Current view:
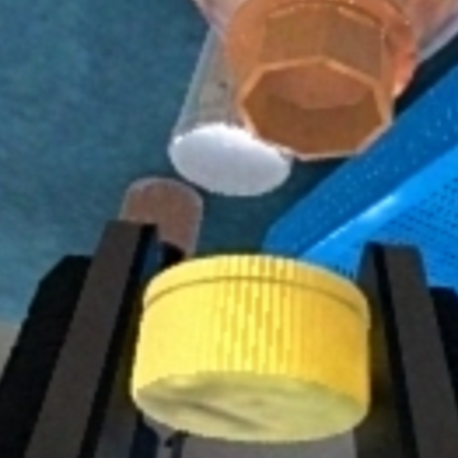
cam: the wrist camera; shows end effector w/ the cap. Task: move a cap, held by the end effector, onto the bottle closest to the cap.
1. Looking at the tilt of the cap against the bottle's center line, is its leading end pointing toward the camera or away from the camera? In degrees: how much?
0°
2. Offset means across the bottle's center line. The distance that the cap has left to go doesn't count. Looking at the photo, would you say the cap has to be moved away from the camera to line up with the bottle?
No
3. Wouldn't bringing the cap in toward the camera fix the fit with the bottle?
Yes
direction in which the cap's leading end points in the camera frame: [0.07, -0.80, 0.59]
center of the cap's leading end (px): (255,307)
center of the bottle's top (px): (311,113)
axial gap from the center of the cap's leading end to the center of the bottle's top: 31 mm
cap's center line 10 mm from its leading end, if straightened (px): (245,379)
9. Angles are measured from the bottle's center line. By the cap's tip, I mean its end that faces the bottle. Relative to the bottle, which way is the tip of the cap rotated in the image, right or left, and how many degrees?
Left, 5 degrees
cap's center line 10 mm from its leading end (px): (251,380)
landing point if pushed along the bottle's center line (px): (281,133)
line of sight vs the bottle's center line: 49°
